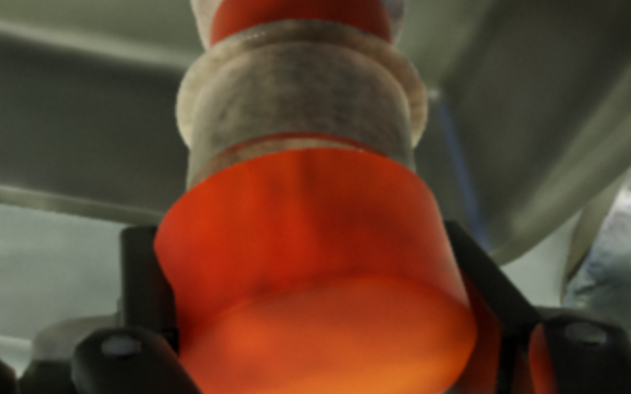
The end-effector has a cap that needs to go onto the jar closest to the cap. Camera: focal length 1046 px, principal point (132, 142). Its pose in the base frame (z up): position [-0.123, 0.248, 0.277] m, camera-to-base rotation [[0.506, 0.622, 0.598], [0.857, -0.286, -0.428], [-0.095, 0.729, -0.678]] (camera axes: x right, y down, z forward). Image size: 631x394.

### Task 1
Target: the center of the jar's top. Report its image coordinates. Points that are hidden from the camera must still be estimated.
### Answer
(300, 211)
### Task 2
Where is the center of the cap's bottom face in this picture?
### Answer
(294, 240)
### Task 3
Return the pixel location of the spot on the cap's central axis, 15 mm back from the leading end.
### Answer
(311, 324)
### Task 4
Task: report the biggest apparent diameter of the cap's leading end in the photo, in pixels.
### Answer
288
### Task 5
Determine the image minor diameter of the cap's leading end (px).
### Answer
166
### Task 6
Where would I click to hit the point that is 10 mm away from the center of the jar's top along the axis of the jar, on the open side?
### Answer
(300, 259)
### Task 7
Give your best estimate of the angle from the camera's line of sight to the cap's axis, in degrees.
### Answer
55
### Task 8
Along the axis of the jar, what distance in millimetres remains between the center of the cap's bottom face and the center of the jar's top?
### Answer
13 mm
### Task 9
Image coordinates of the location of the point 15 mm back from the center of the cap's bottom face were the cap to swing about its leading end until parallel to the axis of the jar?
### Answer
(295, 323)
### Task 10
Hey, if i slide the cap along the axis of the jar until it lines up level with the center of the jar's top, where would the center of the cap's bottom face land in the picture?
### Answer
(293, 176)
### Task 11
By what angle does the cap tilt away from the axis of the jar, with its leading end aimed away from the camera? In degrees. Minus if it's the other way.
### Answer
-2
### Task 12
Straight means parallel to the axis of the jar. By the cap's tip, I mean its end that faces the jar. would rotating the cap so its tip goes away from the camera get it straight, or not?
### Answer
yes
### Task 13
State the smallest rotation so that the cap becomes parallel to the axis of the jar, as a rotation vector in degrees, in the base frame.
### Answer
[7, -5, 0]
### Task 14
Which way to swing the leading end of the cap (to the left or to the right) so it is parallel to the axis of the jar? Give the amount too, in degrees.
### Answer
9° right
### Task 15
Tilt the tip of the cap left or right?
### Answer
Right
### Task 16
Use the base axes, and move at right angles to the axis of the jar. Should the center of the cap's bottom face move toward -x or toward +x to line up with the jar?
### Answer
+x
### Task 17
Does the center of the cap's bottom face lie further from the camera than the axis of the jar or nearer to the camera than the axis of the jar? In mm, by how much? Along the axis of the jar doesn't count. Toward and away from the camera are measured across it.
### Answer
9 mm nearer
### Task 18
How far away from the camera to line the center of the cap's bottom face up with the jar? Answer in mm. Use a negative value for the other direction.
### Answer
9
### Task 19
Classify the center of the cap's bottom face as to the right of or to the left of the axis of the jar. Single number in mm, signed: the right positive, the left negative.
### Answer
-1
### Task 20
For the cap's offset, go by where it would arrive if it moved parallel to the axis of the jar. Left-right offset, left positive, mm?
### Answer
1 mm
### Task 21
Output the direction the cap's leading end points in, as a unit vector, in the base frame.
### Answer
[-0.09, -0.13, -0.99]
